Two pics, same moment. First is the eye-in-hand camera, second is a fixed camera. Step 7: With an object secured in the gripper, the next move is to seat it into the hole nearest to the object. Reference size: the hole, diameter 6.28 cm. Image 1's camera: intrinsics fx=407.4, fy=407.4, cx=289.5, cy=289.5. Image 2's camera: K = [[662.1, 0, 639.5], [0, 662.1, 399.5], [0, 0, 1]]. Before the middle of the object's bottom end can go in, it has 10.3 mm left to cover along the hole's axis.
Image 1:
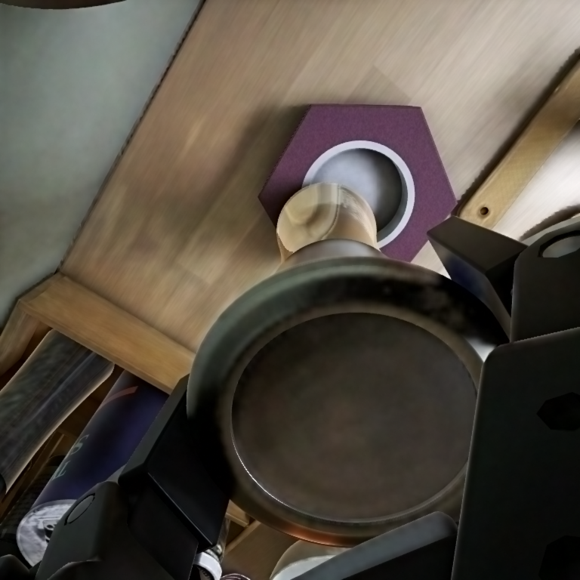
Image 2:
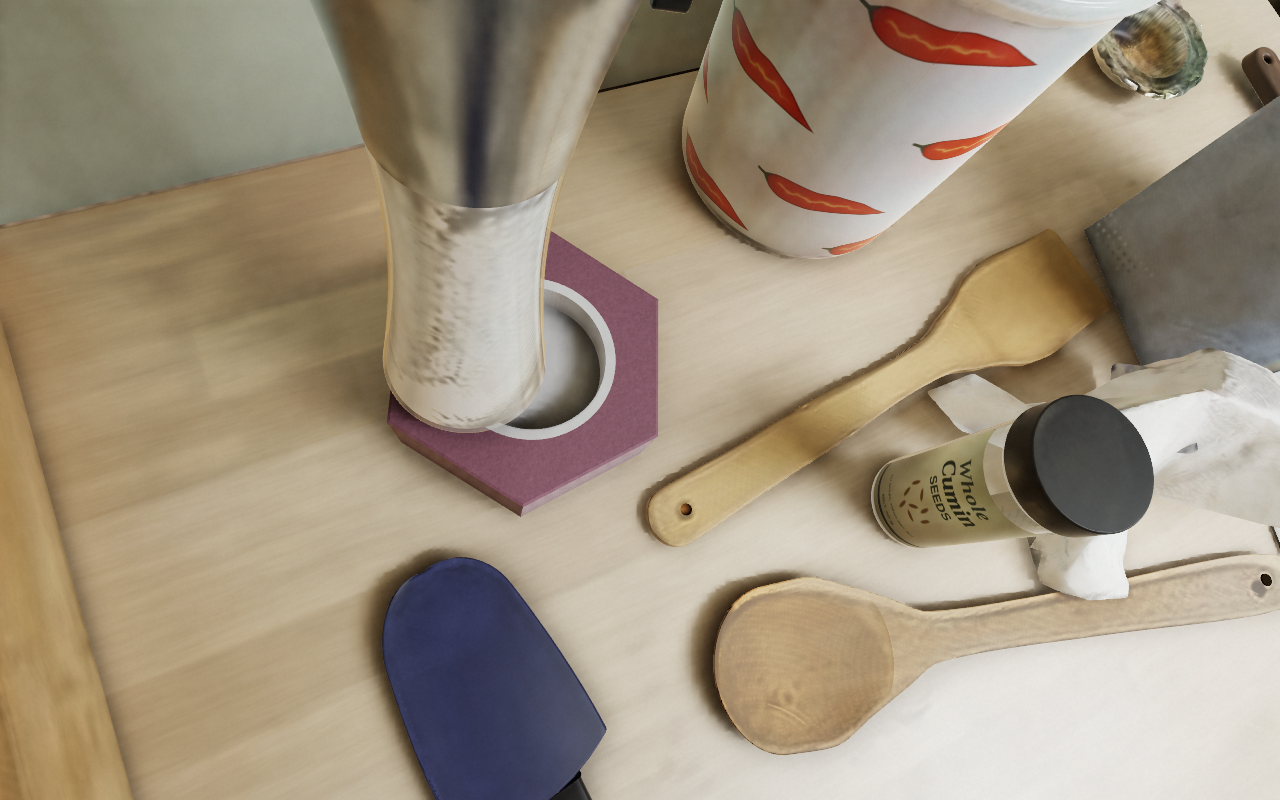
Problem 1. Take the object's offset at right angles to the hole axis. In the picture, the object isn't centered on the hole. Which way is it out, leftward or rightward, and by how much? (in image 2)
Leftward, 25.7 mm
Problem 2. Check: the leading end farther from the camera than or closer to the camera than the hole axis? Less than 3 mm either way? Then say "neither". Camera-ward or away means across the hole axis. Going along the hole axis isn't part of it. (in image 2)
closer
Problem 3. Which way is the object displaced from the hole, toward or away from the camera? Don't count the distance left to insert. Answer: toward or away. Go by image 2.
toward
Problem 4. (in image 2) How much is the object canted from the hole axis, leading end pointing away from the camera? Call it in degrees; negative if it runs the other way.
-6
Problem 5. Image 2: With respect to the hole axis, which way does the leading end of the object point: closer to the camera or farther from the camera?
closer
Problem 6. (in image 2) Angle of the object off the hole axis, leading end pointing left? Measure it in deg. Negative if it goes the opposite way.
+3
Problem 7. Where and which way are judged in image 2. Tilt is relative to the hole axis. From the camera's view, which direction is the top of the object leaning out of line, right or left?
Right
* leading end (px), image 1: (326, 232)
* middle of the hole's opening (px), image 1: (356, 200)
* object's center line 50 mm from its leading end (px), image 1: (328, 251)
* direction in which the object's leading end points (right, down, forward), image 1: [0.06, -0.33, 0.94]
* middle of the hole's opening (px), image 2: (531, 356)
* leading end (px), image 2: (466, 359)
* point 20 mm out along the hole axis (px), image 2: (533, 339)
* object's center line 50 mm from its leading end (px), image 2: (467, 295)
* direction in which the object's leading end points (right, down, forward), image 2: [-0.24, 0.36, 0.90]
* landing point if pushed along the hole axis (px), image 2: (468, 367)
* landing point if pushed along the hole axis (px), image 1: (325, 228)
